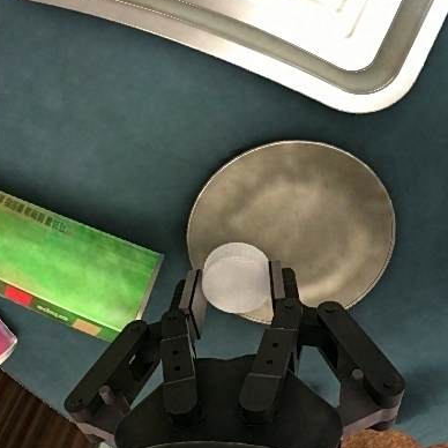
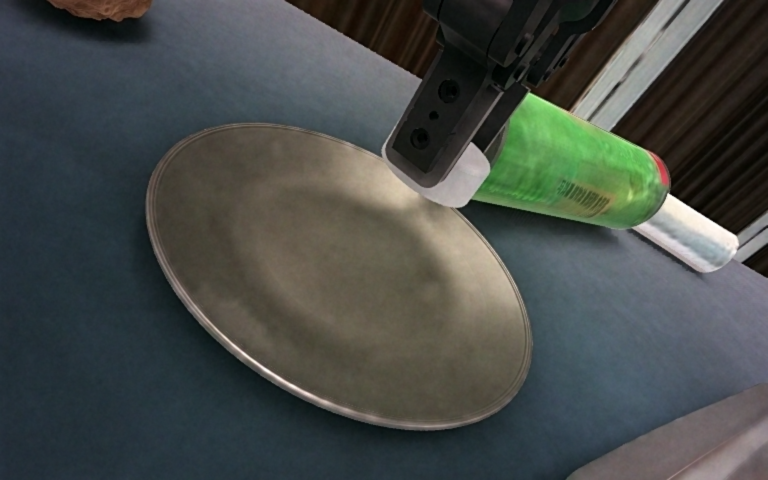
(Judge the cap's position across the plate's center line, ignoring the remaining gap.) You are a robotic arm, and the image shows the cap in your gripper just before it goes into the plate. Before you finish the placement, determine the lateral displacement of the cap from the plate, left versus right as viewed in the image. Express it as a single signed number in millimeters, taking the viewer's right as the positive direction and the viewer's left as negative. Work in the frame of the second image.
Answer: +5 mm

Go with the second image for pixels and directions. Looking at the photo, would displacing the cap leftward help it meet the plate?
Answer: Yes

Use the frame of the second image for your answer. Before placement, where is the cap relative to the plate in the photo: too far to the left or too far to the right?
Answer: It's too far to the right.

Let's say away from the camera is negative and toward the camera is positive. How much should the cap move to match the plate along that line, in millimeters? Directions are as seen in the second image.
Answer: +35 mm

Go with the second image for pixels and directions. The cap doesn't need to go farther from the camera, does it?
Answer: No, it doesn't.
